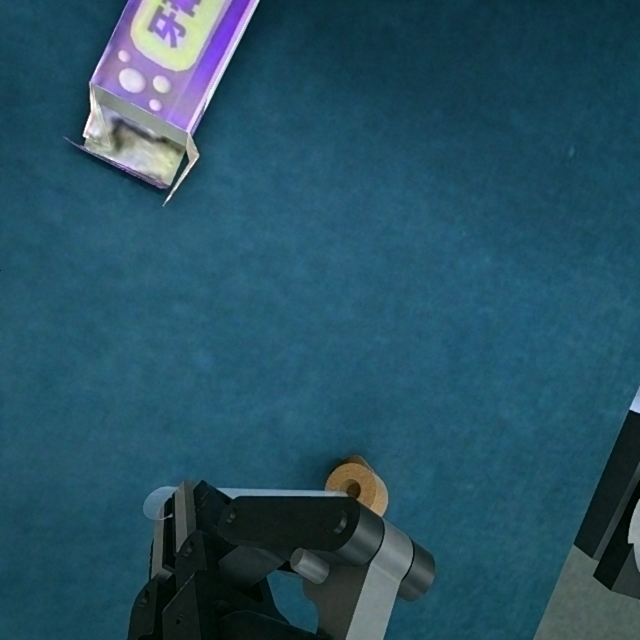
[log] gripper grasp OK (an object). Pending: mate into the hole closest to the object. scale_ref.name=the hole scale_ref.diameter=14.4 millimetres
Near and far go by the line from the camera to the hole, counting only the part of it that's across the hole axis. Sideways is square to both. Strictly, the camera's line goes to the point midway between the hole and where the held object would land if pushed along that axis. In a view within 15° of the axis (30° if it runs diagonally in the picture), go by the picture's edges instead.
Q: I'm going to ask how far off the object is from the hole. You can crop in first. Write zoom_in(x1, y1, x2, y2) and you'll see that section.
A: zoom_in(300, 450, 400, 550)
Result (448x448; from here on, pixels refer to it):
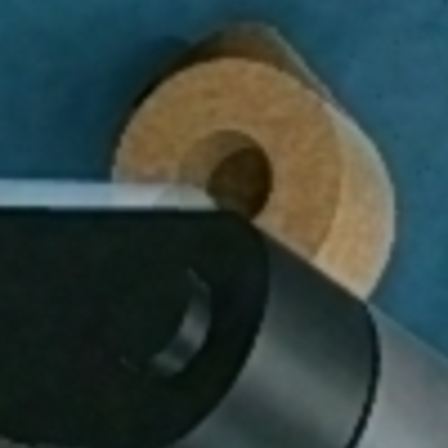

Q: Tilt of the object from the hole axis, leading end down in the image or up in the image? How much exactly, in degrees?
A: Hard to tell from this view: somewhere between 19° up and 18° down. A closer look or another angle would help.

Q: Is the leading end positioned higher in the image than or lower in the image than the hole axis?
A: lower

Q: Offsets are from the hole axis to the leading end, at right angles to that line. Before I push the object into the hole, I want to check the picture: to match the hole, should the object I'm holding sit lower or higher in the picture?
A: higher

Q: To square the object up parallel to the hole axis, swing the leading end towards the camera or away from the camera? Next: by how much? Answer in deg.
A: Can't tell exactly from this view: probably between 26° towards and 10° away. I'd look again from closer, or from another side.

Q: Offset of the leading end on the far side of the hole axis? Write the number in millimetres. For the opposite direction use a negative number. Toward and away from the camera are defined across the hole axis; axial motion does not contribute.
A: 0.8

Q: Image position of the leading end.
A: (183, 224)

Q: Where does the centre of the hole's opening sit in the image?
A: (224, 180)

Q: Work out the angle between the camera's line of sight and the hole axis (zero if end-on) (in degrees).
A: 22°

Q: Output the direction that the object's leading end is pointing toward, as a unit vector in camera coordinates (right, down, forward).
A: [0.38, 0.29, 0.88]

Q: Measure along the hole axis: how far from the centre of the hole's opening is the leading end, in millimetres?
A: 3.7 mm

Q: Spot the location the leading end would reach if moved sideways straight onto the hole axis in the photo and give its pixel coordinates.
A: (216, 175)

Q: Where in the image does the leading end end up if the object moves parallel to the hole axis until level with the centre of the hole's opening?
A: (192, 229)

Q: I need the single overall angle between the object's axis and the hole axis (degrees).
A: 11°
